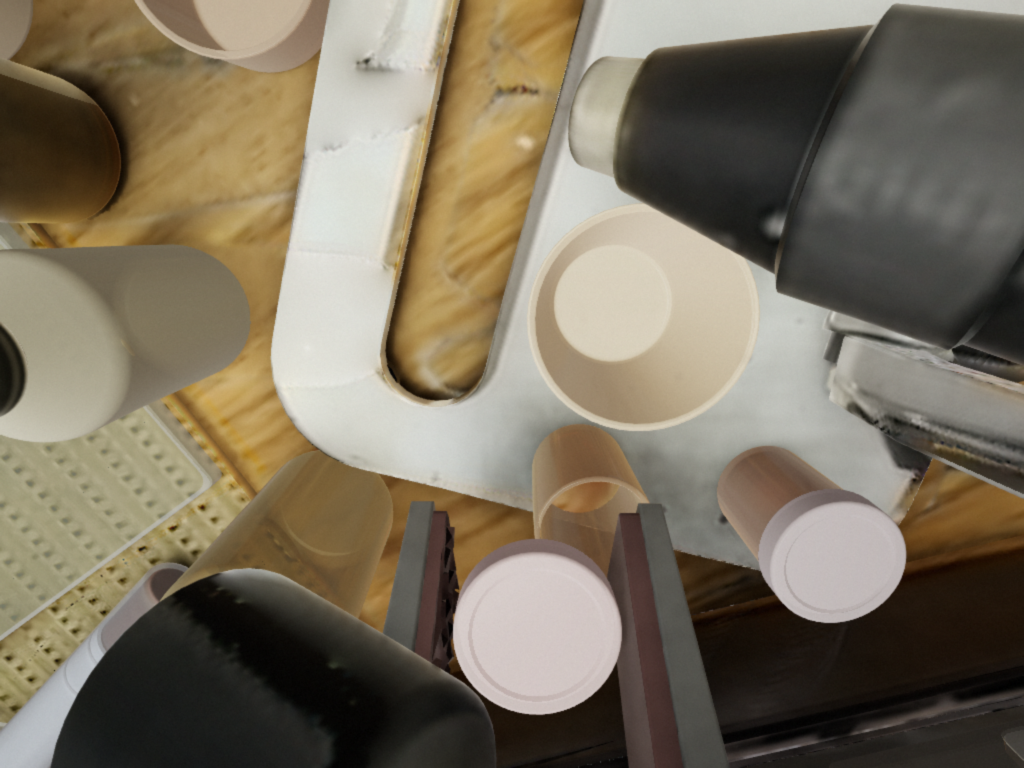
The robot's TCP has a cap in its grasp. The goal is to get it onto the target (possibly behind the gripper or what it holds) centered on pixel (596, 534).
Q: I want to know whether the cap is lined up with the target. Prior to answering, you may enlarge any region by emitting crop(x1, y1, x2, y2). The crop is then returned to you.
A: crop(280, 398, 650, 768)
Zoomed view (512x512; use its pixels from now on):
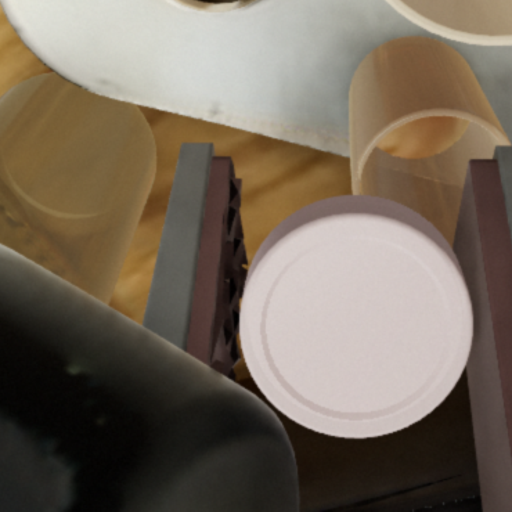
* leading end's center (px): [354, 302]
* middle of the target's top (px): [437, 188]
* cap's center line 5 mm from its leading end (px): [355, 325]
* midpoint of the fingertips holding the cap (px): [352, 201]
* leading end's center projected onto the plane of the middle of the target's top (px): [348, 215]

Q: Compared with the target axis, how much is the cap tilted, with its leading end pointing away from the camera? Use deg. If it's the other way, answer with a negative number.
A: 10

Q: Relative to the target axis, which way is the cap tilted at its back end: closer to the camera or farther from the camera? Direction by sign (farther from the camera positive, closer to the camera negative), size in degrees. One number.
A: -10

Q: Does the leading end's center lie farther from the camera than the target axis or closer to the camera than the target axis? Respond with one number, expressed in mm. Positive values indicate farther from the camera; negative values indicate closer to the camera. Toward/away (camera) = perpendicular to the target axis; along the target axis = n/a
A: 1.7

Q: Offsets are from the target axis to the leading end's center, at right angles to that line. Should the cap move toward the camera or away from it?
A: toward
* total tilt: 10°
